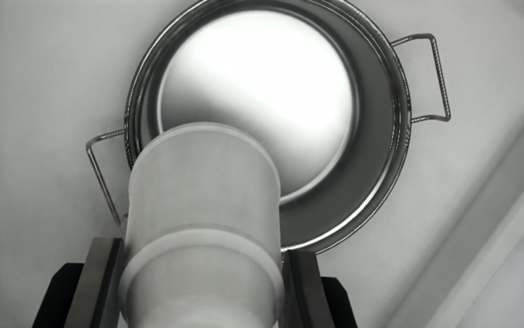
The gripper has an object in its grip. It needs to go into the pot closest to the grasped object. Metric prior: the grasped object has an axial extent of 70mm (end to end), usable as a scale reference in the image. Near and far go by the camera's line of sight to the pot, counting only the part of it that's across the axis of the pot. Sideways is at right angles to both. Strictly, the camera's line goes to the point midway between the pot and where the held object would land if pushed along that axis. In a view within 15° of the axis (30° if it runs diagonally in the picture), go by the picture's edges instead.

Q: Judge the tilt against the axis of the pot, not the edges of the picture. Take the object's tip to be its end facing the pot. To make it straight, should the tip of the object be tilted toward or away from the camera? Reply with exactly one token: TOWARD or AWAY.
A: AWAY

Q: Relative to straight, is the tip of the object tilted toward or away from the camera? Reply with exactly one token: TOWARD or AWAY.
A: TOWARD

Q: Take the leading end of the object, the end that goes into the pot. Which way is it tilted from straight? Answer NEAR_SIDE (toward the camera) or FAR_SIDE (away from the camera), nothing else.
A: NEAR_SIDE

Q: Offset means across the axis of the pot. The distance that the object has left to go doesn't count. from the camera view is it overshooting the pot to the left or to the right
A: to the left

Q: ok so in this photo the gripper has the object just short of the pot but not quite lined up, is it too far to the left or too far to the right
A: too far to the left

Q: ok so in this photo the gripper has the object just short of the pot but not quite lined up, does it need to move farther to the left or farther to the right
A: farther to the right

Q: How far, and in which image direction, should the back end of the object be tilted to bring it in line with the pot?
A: 8° to the right

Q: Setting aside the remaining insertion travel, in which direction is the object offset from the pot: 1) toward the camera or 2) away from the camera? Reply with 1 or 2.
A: 2

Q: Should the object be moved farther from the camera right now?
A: No

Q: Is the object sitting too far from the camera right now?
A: Yes
